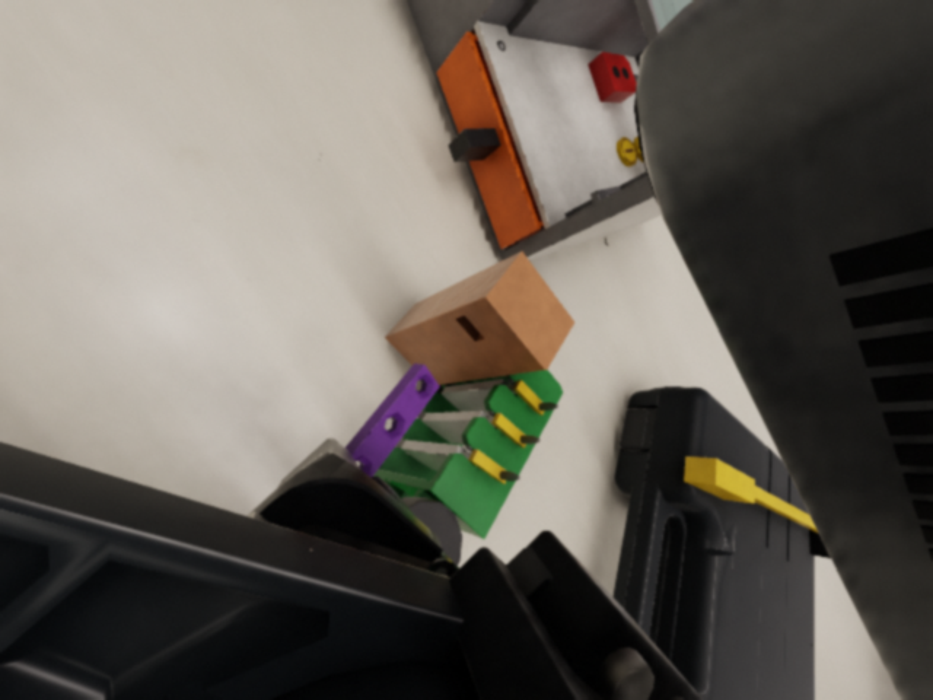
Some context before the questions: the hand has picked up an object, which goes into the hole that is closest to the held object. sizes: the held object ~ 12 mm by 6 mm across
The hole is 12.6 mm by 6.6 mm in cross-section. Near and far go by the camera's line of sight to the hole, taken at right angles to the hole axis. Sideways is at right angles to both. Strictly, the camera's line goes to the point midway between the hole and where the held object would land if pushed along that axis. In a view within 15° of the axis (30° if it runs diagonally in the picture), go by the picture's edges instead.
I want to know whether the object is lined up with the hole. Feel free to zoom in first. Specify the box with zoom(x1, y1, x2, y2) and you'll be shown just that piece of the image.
zoom(290, 260, 520, 490)
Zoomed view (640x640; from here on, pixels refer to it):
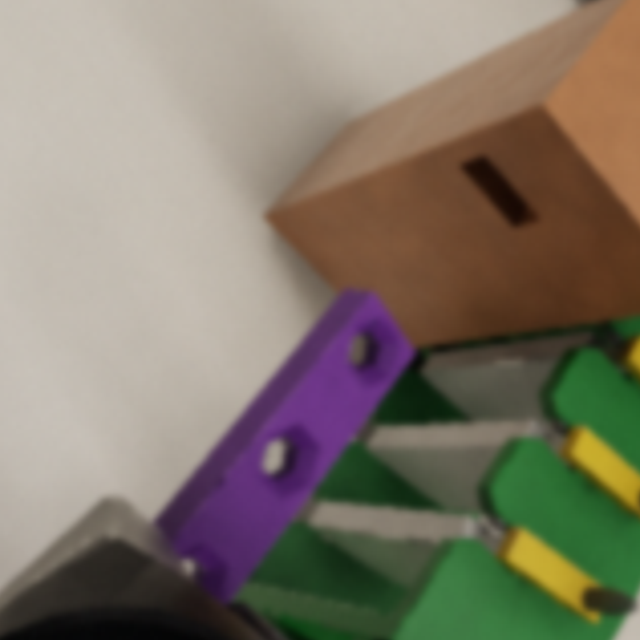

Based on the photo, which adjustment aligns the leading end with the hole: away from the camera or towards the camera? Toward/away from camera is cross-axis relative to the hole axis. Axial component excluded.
towards

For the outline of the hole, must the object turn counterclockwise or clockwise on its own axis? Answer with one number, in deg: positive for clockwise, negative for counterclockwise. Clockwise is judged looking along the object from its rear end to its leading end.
-17

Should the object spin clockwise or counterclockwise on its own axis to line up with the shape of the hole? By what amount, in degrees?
17° counterclockwise

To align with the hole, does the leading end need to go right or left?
right

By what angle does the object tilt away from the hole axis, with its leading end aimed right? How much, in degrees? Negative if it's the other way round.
0

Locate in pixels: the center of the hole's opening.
(499, 192)

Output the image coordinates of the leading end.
(381, 320)

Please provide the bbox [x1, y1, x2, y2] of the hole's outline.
[458, 154, 541, 227]

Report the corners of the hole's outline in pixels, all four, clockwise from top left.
(458, 164), (485, 154), (541, 220), (513, 227)

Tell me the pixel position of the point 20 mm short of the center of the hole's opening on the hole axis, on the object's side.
(422, 292)

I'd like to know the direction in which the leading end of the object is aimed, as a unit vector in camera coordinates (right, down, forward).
[0.51, -0.69, 0.51]

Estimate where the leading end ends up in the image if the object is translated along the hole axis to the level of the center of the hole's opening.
(479, 195)

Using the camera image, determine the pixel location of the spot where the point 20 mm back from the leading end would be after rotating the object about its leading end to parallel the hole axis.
(290, 435)
